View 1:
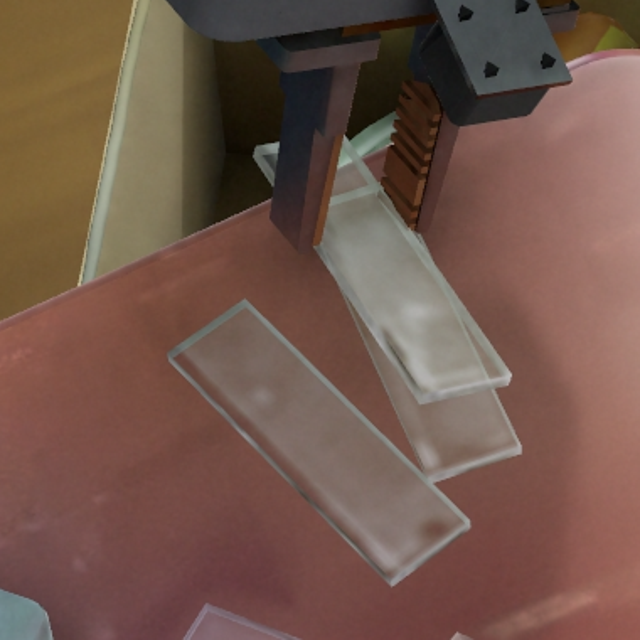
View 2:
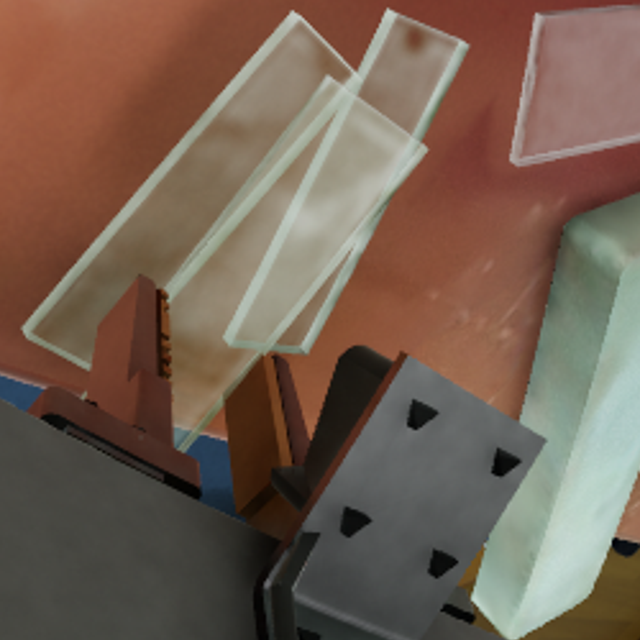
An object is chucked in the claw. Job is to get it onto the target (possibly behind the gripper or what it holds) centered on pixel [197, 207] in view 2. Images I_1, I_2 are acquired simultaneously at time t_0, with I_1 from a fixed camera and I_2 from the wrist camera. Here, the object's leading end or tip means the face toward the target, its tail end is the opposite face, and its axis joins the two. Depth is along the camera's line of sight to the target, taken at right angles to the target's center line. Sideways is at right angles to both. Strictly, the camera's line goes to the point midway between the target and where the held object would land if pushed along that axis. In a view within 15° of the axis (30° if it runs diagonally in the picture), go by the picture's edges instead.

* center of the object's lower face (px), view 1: (377, 268)
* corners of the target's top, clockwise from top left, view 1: (303, 206), (395, 176), (522, 445), (427, 478)
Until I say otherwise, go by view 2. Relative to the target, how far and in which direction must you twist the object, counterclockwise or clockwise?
Twist it 7° clockwise.
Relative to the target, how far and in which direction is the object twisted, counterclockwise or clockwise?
It's twisted 7° counterclockwise.
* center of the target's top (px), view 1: (410, 322)
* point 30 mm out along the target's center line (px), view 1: (405, 254)
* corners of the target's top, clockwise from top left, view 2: (301, 14), (365, 79), (105, 378), (24, 337)
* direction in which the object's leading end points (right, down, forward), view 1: [-0.25, 0.73, 0.64]
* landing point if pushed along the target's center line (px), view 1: (381, 314)
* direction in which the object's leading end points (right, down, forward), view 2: [-0.16, -0.33, 0.93]
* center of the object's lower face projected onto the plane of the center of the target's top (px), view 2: (198, 237)
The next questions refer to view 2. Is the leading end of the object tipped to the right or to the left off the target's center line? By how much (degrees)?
9° right
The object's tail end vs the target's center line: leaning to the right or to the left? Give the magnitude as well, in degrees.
9° left
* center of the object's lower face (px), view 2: (239, 285)
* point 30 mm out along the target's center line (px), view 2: (261, 280)
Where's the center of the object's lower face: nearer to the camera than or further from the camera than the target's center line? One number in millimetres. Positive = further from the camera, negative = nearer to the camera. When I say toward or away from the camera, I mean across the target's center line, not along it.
7
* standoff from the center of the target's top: 20 mm
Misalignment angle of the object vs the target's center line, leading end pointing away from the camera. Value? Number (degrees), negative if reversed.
18
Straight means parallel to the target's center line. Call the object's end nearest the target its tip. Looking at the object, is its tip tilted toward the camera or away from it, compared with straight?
away
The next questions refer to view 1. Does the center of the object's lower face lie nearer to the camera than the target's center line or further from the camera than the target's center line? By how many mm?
3 mm further
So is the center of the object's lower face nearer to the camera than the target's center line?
no
